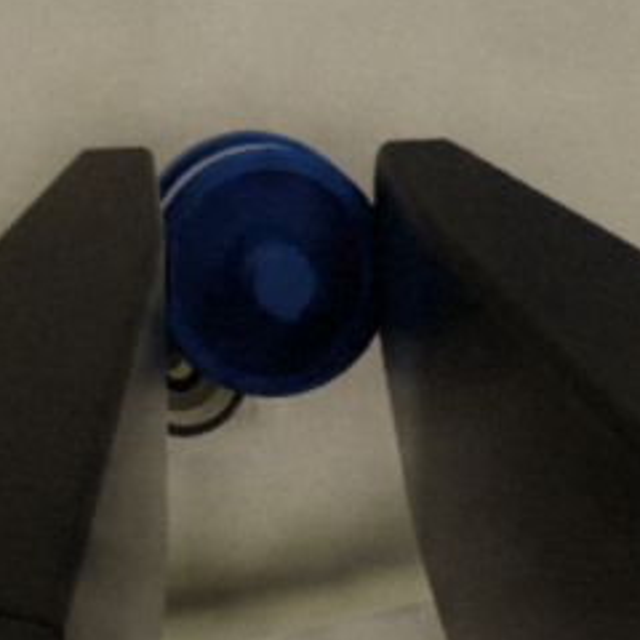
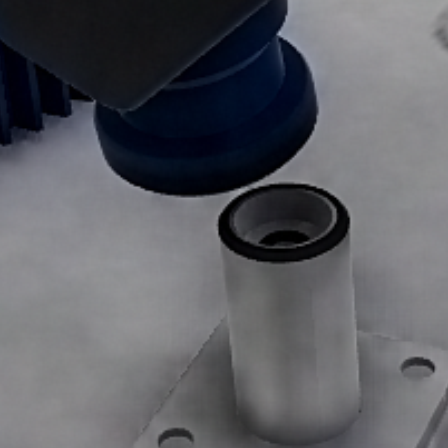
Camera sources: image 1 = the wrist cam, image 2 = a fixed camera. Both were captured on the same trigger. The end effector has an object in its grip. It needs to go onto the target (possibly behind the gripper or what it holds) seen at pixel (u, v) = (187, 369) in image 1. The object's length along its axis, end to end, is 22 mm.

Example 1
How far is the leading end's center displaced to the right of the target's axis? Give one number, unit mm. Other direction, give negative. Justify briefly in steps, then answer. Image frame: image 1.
Leading end at (248, 248), target at (187, 369)
Gap along the axis ≈ 2.7 mm
Pushed straight on, it lands at (238, 244)
Its miss has a component of 51.6 px to the right
Scale that way ≈ 15.31 px/mm
Offset = 51.6 / 15.31 = 3.4 mm
Answer: +3.4
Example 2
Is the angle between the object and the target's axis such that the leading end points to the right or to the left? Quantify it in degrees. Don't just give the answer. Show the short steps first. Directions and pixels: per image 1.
Leading end at (248, 248)
20 mm back along its center line: (279, 281)
If it were straight, that would be at (340, 284)
The difference has a component of 59.2 px to the left
At about 18.33 px/mm, that's 59.2 / 18.33 = 3.2 mm
Its rear end leans asin(3.2 / 20) = 9° that way, so its leading end points to the right
Answer: Right, 9 degrees
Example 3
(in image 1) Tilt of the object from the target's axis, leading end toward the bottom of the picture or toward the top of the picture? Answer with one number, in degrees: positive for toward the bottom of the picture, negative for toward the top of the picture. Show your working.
Leading end at (248, 248)
20 mm back along its center line: (279, 281)
If it were straight, that would be at (340, 284)
The difference has a component of 3.5 px toward the top of the picture
At about 19.42 px/mm, that's 3.5 / 19.42 = 0.2 mm
Its rear end leans asin(0.2 / 20) = 1° that way, so its leading end points toward the bottom of the picture
Answer: +1
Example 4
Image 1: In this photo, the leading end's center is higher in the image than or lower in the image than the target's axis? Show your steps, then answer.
Leading end at (248, 248), target at (187, 369)
Gap along the axis ≈ 2.7 mm
Pushed straight on, it lands at (238, 244)
Its miss has a component of 123.6 px toward the top of the picture
Scale that way ≈ 16.08 px/mm
Offset = 123.6 / 16.08 = 7.7 mm
Answer: Higher
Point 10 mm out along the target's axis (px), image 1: (223, 396)
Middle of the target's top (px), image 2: (282, 216)
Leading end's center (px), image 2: (209, 127)
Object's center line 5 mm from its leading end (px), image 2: (195, 68)
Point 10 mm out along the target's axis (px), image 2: (271, 81)
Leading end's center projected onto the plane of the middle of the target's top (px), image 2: (213, 161)
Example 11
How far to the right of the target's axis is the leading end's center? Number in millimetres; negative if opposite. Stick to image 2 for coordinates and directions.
-4.2
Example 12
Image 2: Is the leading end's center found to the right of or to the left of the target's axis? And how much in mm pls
Left, 4.2 mm
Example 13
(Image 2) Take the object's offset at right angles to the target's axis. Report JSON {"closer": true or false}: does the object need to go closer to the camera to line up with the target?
{"closer": true}
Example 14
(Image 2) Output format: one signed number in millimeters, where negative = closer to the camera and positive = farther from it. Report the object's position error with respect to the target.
7.3
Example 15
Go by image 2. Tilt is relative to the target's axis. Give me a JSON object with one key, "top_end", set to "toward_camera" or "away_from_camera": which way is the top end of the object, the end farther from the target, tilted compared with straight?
{"top_end": "toward_camera"}
